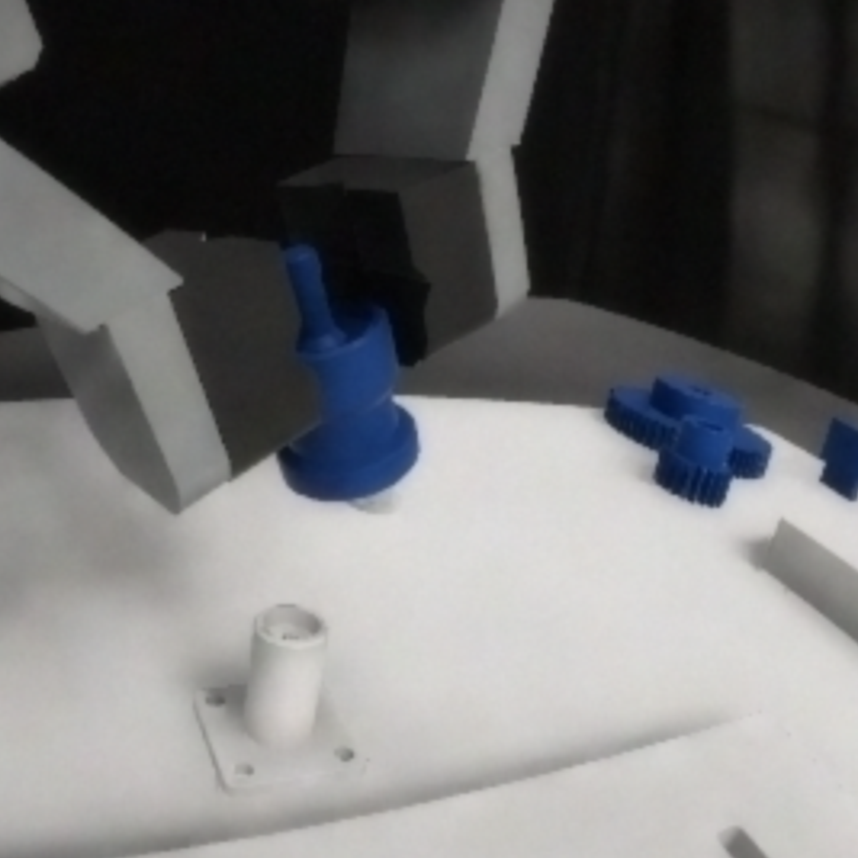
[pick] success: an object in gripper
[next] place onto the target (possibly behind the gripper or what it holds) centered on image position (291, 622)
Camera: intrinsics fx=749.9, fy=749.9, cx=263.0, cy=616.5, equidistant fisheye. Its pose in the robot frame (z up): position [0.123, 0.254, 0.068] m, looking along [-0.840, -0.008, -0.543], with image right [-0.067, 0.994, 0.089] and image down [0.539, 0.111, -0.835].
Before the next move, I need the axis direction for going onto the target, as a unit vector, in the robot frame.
[0.00, 0.00, -1.00]
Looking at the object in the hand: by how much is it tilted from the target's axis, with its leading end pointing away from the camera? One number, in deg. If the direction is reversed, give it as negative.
+15
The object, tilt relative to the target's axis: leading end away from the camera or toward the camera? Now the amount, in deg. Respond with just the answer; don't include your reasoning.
Away, 15°
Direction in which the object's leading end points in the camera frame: [0.27, 0.68, 0.68]
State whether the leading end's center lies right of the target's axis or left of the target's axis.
Right
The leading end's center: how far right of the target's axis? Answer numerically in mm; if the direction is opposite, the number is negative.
+3.7
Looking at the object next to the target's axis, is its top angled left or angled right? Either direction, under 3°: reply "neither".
Left
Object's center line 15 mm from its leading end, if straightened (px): (371,314)
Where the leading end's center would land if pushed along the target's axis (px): (327,613)
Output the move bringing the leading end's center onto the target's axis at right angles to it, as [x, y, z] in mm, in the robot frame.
[2.7, -3.9, 0.0]
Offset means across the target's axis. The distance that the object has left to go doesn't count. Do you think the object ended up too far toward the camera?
No
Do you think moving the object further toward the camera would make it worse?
No
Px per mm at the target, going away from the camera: 5.0
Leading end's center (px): (351,460)
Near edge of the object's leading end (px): (353,503)
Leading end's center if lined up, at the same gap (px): (312,465)
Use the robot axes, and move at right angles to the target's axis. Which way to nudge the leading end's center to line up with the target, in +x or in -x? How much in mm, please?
+x, 2.7 mm
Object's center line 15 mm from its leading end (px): (315,327)
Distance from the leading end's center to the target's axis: 4.7 mm
